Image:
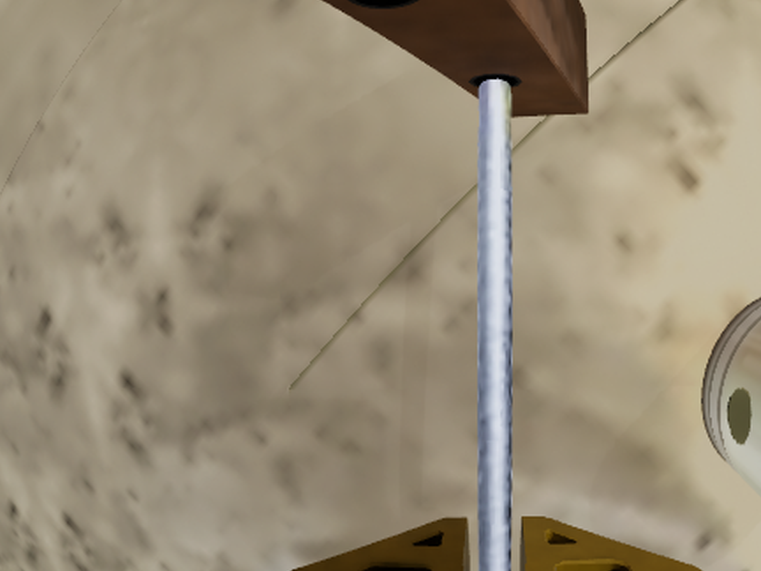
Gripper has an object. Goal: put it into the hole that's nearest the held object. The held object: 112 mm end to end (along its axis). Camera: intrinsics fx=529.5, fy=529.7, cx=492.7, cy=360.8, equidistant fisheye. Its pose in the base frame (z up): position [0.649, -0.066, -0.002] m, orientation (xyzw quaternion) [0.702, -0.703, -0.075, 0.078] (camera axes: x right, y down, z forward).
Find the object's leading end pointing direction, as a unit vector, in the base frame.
[0.98, 0.00, -0.19]
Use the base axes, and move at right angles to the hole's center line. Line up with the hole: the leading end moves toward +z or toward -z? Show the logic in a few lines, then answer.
Move to the right ≈ 0.2 mm, along [0.00, -1.00, 0.01]
Move further from the camera ≈ 7.6 mm, along [0.00, -0.01, -1.00]
z: 0.2 × 0.01 + 7.6 × -1.0 = -7.6 mm
So: -z
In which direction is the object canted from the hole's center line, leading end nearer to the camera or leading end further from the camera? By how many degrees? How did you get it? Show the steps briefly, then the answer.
If it were straight, the object would be seen about 73° from end-on
It's seen about 62° from end-on
Its tail end leans 73 - 62 = 11° nearer to the camera, so its leading end points further from the camera
So: further, 11°
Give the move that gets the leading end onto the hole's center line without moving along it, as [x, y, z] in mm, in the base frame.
[0.0, -0.2, -7.6]
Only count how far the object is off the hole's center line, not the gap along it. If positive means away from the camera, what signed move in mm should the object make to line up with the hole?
+7.6 mm
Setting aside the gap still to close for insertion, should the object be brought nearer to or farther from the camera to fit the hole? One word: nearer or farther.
farther
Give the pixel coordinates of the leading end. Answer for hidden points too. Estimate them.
(494, 85)
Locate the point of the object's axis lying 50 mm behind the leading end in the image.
(495, 343)
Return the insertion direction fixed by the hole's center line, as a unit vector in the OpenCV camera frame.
[0.00, -0.98, -0.22]
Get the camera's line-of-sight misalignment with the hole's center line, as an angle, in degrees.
72°
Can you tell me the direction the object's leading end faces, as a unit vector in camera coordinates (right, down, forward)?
[0.00, -1.00, -0.03]
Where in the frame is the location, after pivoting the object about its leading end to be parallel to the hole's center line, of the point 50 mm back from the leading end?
(495, 339)
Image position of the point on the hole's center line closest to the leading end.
(495, 95)
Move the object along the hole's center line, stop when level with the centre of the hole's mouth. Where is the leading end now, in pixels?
(494, 70)
